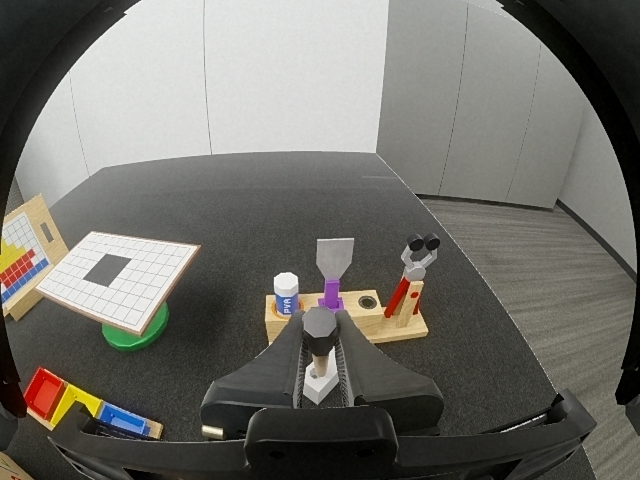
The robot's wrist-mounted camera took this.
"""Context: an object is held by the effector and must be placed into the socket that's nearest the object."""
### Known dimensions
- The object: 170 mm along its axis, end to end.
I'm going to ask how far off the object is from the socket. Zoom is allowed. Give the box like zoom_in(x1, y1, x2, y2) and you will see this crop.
zoom_in(260, 320, 360, 420)
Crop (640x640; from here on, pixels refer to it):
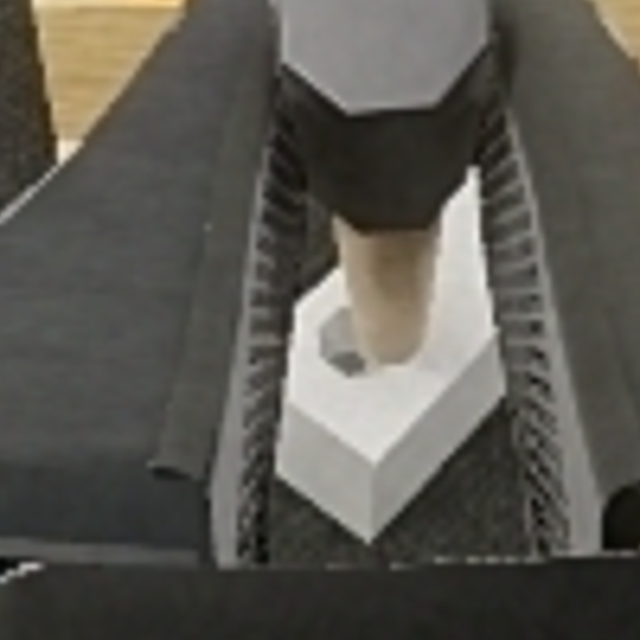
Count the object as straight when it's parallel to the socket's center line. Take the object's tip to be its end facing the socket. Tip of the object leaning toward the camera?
No
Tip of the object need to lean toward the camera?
Yes
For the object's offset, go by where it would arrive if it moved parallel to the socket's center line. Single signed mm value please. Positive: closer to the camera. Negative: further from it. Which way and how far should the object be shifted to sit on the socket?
-2.6
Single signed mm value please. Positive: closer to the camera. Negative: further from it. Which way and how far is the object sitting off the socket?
2.6
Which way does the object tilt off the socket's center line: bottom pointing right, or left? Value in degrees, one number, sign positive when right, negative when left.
1
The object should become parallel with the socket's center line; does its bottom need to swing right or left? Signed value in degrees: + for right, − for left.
-1
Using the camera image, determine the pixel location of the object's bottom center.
(391, 333)
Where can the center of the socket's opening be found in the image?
(359, 340)
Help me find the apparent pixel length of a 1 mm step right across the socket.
6.5
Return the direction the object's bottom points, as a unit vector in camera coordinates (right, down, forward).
[0.01, 0.56, 0.83]
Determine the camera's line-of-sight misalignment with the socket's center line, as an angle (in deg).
28°
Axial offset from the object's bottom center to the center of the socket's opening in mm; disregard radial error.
8.1 mm
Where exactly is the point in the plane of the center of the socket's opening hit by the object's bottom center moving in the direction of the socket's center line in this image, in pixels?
(388, 357)
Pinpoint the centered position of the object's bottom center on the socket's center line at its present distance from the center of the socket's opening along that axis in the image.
(360, 316)
